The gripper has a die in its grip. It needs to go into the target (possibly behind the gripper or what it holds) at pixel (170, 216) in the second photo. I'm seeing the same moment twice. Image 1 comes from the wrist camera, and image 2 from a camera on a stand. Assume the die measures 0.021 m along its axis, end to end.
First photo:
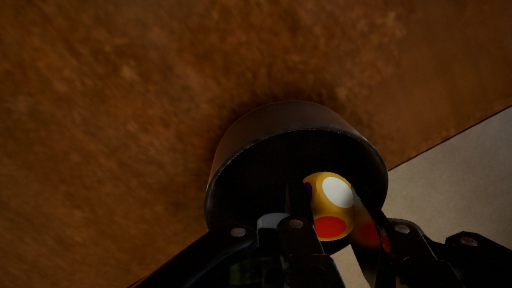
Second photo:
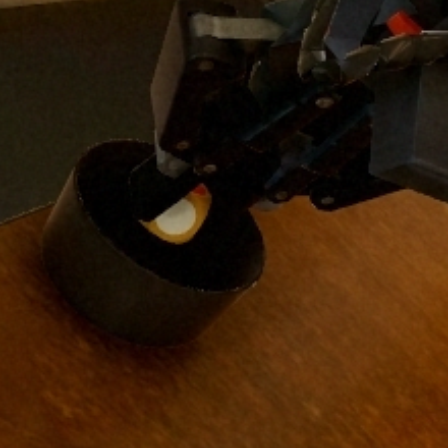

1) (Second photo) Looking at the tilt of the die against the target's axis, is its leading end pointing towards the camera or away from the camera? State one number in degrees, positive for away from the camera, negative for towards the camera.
-14
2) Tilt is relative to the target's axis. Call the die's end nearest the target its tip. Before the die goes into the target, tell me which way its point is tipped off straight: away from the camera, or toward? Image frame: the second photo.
Toward
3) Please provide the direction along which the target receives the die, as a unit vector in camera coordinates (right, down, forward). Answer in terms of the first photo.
[-0.10, -0.52, 0.85]
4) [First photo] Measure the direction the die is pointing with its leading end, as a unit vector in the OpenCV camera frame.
[0.03, -0.69, 0.73]
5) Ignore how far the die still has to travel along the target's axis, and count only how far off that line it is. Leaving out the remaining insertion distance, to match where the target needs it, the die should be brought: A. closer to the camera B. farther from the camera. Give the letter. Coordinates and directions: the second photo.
B
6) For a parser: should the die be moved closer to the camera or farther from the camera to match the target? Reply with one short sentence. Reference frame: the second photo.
It should be moved farther from the camera.
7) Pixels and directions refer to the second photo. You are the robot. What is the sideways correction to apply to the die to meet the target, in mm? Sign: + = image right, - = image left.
+0.9 mm
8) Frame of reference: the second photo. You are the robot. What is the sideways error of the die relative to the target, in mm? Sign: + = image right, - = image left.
-0.9 mm
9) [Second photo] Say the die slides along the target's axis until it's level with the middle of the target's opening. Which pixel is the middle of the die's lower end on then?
x=155, y=232
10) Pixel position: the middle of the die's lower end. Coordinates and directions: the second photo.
x=158, y=227
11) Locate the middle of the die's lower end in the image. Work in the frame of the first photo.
x=322, y=186
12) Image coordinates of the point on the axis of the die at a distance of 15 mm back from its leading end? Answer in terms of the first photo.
x=326, y=214
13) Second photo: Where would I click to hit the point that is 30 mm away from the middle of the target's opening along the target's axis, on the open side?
x=209, y=161
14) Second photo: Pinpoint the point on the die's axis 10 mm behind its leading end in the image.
x=172, y=206
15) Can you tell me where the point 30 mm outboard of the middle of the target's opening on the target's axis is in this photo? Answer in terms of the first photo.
x=311, y=253
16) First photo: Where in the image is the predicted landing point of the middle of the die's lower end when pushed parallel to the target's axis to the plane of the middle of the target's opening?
x=321, y=183
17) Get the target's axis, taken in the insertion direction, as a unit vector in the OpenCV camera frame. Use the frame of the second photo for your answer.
[-0.56, 0.67, 0.49]
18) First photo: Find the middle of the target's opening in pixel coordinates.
x=297, y=203
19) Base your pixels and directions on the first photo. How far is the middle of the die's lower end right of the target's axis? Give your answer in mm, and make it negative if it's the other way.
13.3
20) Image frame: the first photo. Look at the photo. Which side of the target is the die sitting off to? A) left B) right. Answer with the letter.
B
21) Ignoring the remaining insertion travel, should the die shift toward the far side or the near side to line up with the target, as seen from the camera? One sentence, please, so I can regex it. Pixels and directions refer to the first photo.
It should shift toward the far side.
